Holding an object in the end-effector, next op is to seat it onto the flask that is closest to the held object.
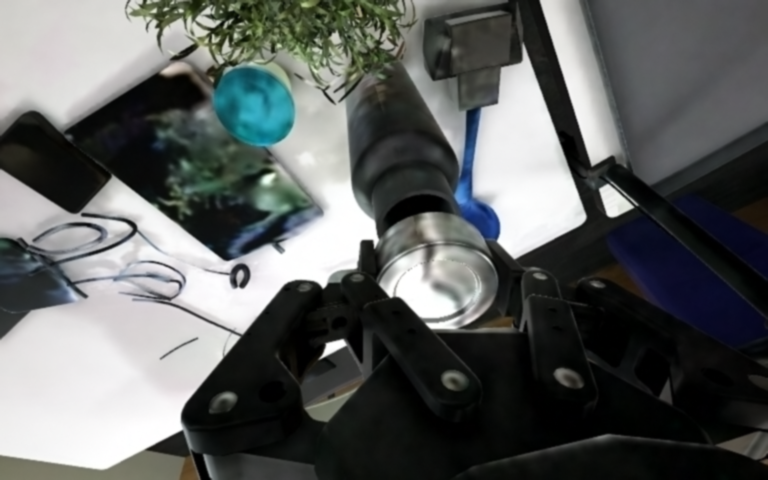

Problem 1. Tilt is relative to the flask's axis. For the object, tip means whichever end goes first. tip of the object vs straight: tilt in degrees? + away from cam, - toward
+7°
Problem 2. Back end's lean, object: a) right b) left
b
